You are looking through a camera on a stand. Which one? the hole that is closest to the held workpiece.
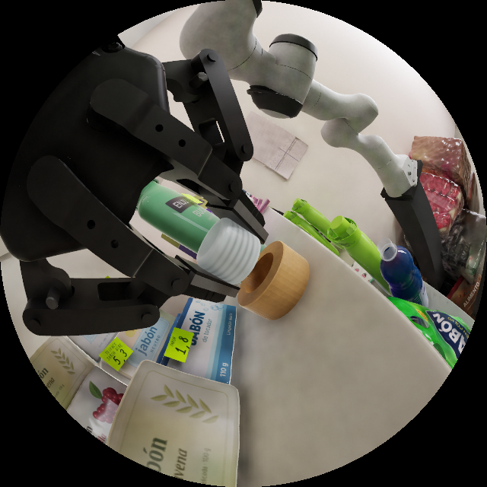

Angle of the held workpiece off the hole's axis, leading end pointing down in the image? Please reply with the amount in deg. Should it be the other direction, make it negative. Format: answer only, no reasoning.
-2
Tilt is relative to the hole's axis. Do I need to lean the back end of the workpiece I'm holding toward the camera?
No.
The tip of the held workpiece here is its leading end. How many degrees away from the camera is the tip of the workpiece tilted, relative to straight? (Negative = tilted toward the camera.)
14°
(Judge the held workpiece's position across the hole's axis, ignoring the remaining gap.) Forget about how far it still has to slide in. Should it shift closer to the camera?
No
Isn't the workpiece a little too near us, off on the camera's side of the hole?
Yes
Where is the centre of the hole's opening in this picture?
[258, 272]
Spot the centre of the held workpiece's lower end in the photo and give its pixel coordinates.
[242, 259]
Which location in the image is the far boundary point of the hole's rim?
[252, 268]
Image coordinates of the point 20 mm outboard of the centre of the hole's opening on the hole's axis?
[233, 256]
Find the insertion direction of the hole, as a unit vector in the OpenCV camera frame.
[0.82, 0.55, 0.17]
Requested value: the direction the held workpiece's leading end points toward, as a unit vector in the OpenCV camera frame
[0.77, 0.50, 0.41]
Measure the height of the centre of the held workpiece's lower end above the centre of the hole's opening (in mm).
17 mm
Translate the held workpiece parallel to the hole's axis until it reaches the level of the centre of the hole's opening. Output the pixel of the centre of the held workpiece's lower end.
[266, 274]
